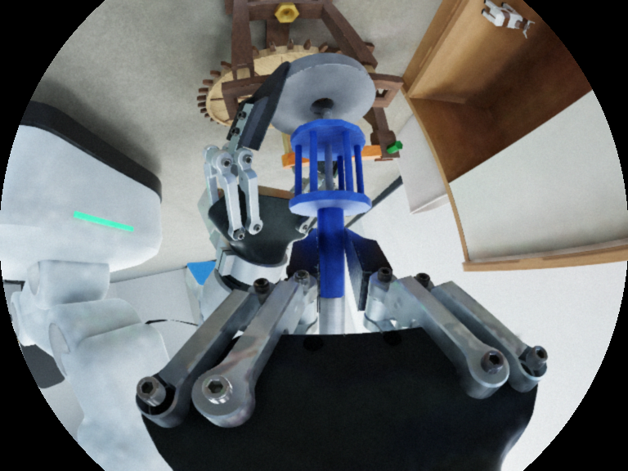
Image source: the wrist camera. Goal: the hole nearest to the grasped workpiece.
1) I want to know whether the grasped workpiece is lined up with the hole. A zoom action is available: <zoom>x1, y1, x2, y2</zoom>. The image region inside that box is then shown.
<zoom>270, 60, 370, 160</zoom>
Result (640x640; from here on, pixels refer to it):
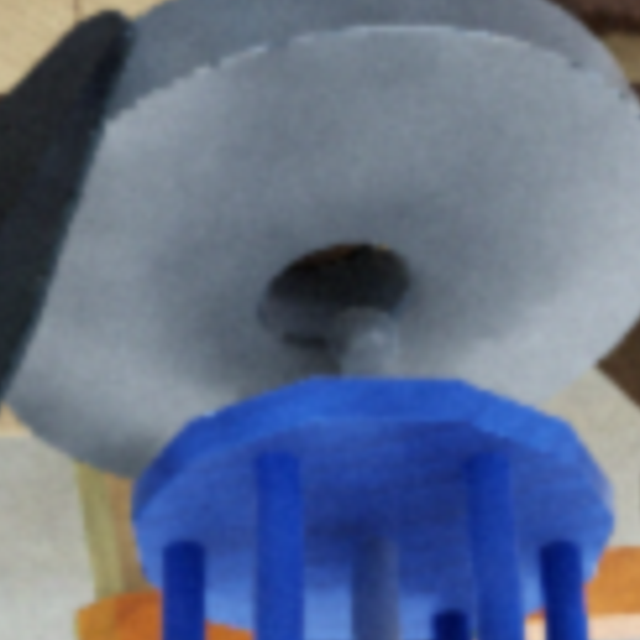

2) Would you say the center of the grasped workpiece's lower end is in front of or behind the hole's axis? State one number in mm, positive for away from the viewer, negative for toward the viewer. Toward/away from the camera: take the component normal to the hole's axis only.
3

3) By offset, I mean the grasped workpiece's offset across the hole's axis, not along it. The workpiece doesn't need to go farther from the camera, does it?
No, it doesn't.

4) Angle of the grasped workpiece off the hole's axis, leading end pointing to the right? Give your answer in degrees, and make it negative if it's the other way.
12

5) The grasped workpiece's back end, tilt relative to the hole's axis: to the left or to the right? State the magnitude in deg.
left, 12 degrees

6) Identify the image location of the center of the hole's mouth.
(340, 297)

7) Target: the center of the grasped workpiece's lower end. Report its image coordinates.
(361, 313)

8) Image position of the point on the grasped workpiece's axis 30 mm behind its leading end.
(372, 531)

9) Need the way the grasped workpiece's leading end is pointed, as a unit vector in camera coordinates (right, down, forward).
[-0.01, -1.00, 0.09]

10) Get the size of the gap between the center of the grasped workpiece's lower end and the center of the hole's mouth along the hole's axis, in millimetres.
1 mm

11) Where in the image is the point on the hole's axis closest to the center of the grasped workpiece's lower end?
(342, 303)

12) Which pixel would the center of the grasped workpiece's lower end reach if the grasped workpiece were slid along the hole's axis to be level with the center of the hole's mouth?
(359, 307)
